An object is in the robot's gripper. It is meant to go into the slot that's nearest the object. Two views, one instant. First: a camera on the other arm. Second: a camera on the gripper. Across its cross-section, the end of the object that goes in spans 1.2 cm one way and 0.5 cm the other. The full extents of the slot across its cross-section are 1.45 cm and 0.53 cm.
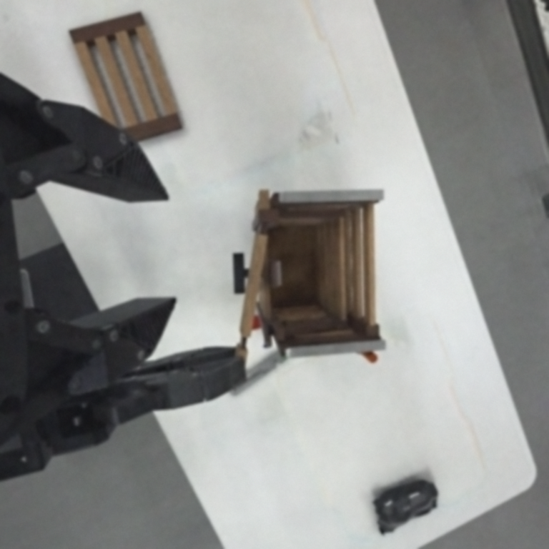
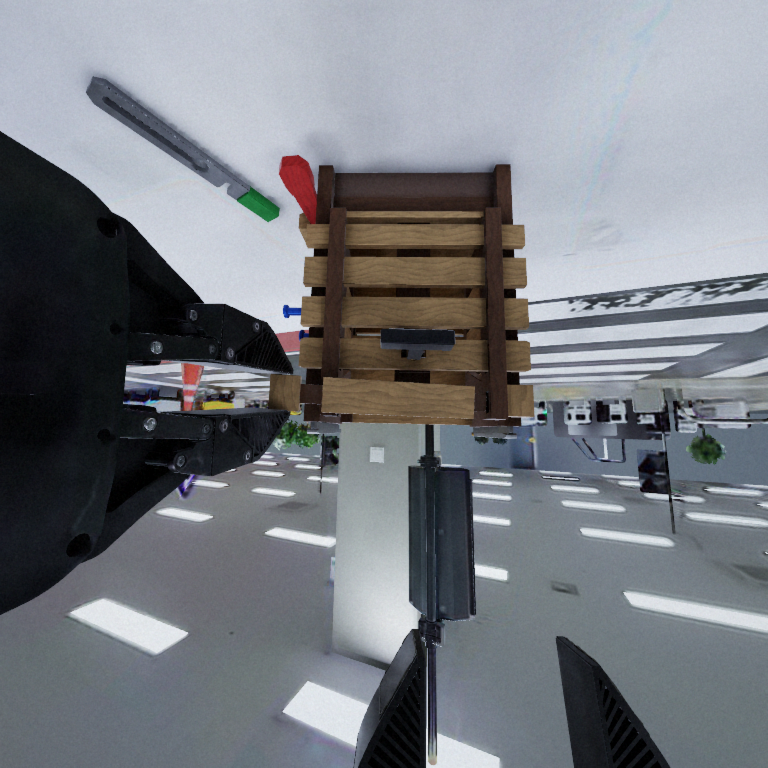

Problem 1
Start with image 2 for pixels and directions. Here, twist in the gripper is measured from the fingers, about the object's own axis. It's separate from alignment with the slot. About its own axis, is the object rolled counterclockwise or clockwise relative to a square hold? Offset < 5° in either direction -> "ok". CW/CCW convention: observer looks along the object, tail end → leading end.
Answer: ok
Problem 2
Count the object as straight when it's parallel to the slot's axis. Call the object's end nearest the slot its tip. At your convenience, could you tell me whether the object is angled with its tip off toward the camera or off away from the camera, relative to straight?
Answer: Away
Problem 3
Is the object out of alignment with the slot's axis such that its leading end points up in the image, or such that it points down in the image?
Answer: down
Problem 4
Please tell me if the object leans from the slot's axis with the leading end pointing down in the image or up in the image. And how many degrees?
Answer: 2° down
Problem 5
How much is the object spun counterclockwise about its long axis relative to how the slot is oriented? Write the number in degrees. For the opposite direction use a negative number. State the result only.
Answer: -6
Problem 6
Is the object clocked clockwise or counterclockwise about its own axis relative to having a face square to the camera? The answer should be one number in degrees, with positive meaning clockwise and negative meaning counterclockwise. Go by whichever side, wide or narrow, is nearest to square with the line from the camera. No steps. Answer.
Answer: 0
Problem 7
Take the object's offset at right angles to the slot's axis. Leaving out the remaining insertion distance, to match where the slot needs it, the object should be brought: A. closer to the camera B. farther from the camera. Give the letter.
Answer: B
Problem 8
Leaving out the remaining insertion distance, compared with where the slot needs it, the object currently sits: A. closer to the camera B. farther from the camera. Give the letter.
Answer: A
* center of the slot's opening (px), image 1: [265, 222]
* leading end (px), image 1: [262, 224]
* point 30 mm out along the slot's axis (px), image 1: [266, 253]
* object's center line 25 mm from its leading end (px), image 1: [258, 250]
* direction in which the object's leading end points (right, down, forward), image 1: [0.17, -0.98, -0.08]
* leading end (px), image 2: [485, 403]
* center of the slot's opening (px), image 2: [487, 402]
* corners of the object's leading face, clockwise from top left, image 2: [484, 394], [487, 394], [486, 411], [483, 411]
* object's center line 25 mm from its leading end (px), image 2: [451, 401]
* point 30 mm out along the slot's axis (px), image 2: [444, 401]
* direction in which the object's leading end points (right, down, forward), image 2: [0.98, 0.06, 0.18]
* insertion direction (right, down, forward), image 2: [1.00, 0.02, -0.03]
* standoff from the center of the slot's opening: 2.1 mm
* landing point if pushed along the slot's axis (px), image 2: [488, 403]
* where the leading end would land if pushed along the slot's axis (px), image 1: [262, 222]
